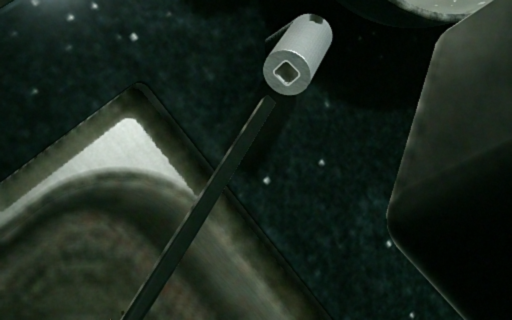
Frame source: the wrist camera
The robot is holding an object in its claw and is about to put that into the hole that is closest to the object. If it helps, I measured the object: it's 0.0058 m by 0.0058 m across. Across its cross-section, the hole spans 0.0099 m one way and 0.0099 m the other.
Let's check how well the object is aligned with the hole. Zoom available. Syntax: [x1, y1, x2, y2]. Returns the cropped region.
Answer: [230, 30, 340, 140]
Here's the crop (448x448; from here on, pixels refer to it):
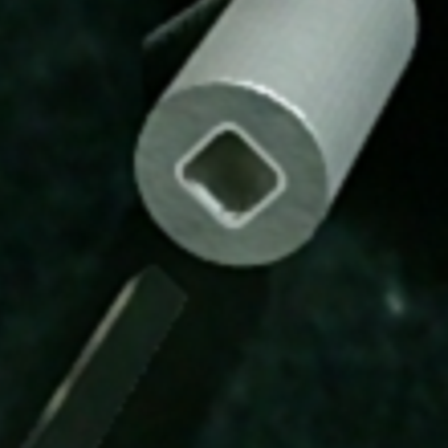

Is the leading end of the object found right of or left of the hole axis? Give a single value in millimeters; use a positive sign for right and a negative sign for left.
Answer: 2

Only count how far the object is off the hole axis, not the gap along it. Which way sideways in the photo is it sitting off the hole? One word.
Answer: right

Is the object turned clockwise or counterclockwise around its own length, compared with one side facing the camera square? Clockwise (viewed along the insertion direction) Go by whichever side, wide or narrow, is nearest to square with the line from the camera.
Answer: Clockwise

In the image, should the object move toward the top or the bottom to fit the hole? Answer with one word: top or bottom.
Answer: bottom

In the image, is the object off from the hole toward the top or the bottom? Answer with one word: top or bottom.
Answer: top
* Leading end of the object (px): (157, 290)
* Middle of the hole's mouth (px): (230, 176)
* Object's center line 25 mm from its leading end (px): (88, 401)
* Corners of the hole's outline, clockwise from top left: (176, 171), (228, 124), (284, 180), (232, 226)
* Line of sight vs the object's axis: 32°
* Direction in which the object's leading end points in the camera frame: [0.30, -0.54, 0.79]
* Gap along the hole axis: 36 mm
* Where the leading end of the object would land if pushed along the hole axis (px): (244, 153)
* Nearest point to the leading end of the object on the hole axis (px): (142, 314)
